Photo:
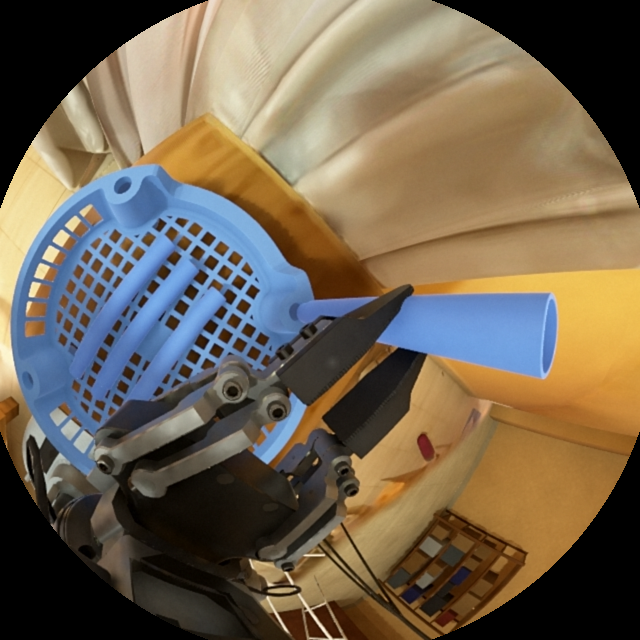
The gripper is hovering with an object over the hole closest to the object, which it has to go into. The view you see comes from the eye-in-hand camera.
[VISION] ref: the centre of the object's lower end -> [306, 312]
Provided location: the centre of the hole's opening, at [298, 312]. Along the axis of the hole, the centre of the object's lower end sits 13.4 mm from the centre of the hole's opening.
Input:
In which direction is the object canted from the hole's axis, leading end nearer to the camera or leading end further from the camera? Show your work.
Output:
Leading end at [306, 312]
50 mm back along its center line: [329, 314]
If it were straight, that would be at [335, 314]
The difference has a component of 6.0 px nearer to the camera
At about 1.24 px/mm, that's 6.0 / 1.24 = 4.8 mm
Its rear end leans asin(4.8 / 50) = 6° that way, so its leading end points further from the camera
So: further

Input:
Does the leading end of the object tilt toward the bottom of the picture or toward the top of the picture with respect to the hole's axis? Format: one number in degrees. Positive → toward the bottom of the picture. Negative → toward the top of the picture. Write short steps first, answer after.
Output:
Leading end at [306, 312]
50 mm back along its center line: [329, 314]
If it were straight, that would be at [335, 314]
The difference has a component of 0.4 px toward the bottom of the picture
At about 1.44 px/mm, that's 0.4 / 1.44 = 0.3 mm
Its rear end leans asin(0.3 / 50) = 0° that way
So: 0

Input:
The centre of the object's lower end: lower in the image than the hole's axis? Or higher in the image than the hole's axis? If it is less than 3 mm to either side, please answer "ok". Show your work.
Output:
Leading end at [306, 312], hole at [298, 312]
Gap along the axis ≈ 13.4 mm
Pushed straight in, it lands at [300, 312]
Its miss has a component of 0.4 px toward the bottom of the picture
Scale that way ≈ 1.06 px/mm
Offset = 0.4 / 1.06 = 0.4 mm
So: ok
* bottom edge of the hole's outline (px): [297, 321]
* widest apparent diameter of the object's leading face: 20 px
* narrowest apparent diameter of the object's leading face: 19 px
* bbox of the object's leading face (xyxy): [296, 302, 315, 322]
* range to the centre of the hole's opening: 21.9 cm
